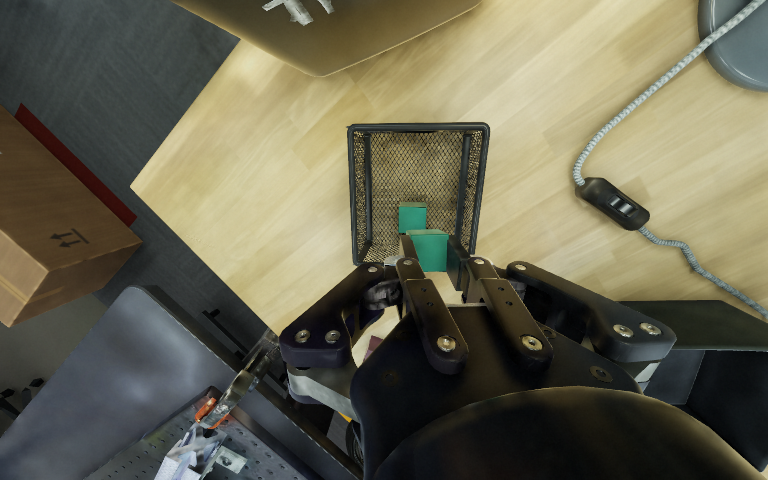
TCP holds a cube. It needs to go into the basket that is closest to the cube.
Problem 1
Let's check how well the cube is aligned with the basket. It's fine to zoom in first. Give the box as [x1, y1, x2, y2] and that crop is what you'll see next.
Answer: [250, 110, 560, 420]
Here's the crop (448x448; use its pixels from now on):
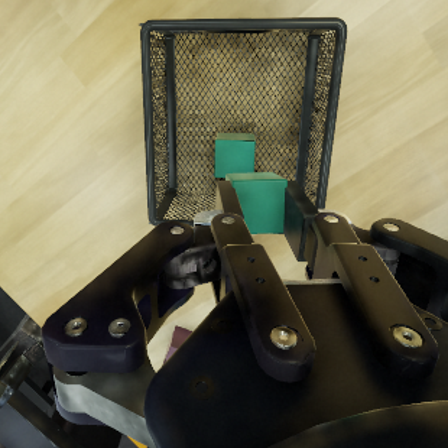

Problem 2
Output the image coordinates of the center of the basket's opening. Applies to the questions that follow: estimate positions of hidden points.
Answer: (235,135)

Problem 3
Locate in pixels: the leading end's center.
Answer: (248,196)

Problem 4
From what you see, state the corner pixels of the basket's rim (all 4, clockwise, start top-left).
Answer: (147,29), (338,26), (314,229), (155,220)

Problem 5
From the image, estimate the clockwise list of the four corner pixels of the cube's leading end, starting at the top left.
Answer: (225,172), (273,172), (271,220), (224,220)

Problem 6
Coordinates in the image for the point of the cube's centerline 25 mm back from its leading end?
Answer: (258,207)

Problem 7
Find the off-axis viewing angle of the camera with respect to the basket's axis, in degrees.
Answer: 10.7°

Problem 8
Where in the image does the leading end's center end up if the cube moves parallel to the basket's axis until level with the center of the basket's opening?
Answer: (248,190)

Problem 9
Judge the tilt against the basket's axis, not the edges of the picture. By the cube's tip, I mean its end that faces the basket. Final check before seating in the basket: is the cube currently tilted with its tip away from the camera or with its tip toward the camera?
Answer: It is tilted with its tip 8.5° away from the camera.

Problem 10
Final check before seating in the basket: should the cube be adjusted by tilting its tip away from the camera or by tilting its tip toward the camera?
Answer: It should be adjusted by tilting its tip 8.5° toward the camera.

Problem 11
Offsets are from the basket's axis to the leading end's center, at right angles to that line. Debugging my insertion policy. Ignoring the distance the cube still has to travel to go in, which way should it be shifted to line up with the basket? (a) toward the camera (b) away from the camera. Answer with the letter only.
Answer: a

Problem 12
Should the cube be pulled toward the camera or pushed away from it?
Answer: pulled

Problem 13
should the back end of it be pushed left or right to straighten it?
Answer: left

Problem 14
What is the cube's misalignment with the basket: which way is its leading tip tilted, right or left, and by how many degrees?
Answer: Left, 9.2 degrees

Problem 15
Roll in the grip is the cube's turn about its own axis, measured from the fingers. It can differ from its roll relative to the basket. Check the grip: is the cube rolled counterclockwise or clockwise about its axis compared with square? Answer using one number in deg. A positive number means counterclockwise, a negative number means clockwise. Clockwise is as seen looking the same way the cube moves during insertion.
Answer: +0.1

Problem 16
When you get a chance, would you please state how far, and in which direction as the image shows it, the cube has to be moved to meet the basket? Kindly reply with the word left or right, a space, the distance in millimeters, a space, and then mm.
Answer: left 7 mm

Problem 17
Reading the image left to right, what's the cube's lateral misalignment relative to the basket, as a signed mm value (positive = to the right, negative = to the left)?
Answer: +7 mm
